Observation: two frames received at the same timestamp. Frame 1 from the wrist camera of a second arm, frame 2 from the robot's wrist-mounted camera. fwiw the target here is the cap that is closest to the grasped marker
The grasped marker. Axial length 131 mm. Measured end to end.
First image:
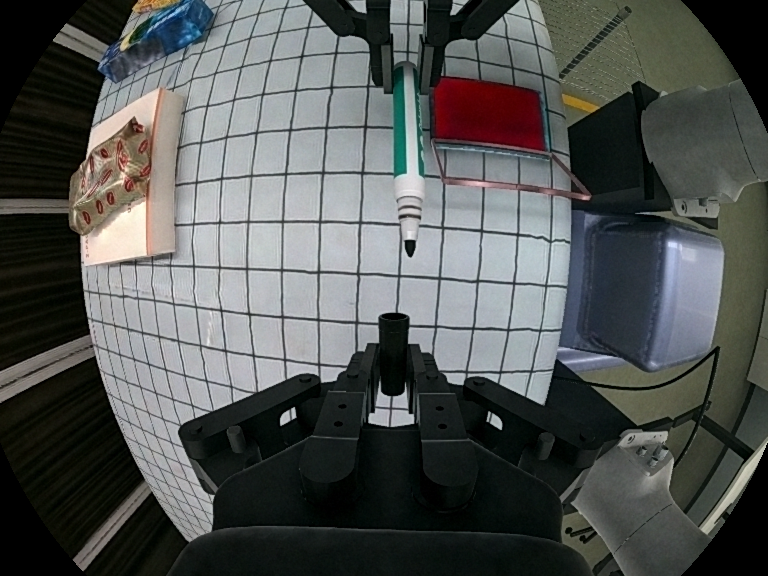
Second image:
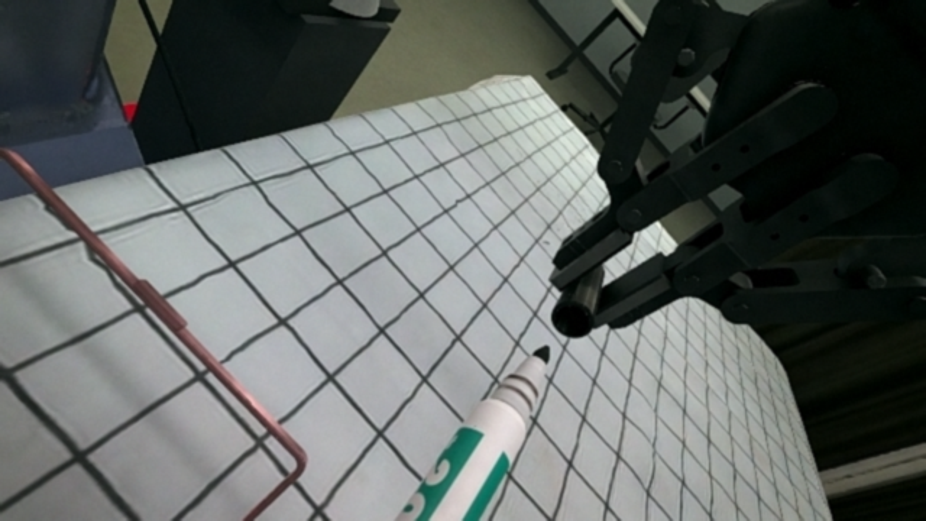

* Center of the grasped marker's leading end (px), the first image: [410, 257]
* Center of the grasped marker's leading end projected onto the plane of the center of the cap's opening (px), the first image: [408, 318]
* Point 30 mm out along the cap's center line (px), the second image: [555, 367]
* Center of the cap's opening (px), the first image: [393, 316]
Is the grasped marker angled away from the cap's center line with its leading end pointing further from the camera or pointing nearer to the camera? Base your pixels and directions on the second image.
Nearer
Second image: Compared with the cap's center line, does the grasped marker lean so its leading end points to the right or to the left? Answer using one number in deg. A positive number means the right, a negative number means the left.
8
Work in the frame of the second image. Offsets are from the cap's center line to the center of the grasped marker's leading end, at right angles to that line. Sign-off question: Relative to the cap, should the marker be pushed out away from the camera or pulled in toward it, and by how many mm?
Out away from the camera, 7.0 mm
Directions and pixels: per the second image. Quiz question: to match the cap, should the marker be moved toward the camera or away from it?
Away from it
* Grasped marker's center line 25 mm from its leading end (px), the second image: [510, 404]
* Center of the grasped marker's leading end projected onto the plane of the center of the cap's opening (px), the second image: [566, 301]
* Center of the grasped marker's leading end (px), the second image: [547, 346]
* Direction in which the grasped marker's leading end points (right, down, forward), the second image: [0.54, -0.54, 0.65]
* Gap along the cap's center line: 30.3 mm
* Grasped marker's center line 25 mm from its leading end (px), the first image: [409, 208]
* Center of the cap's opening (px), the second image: [571, 320]
